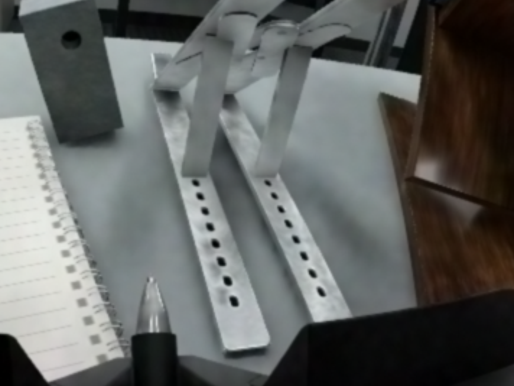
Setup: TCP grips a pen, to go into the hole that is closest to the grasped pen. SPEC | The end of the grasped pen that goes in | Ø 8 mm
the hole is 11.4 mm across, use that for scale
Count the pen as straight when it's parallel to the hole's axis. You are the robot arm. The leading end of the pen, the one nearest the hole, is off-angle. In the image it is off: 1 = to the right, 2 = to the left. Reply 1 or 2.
1
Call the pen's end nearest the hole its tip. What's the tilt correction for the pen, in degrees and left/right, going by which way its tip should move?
11.7° left
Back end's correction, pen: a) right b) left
a
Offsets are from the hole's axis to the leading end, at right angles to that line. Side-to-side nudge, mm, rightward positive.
-9.6 mm
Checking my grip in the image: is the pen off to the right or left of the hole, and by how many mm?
Right, 9.6 mm
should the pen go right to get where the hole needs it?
no
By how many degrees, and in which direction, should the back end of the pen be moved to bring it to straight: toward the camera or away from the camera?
17.0°, toward the camera
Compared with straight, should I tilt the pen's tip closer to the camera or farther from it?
Farther from the camera.
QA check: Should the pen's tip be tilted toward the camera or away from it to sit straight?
The tip should be tilted 17.0° away from the camera.
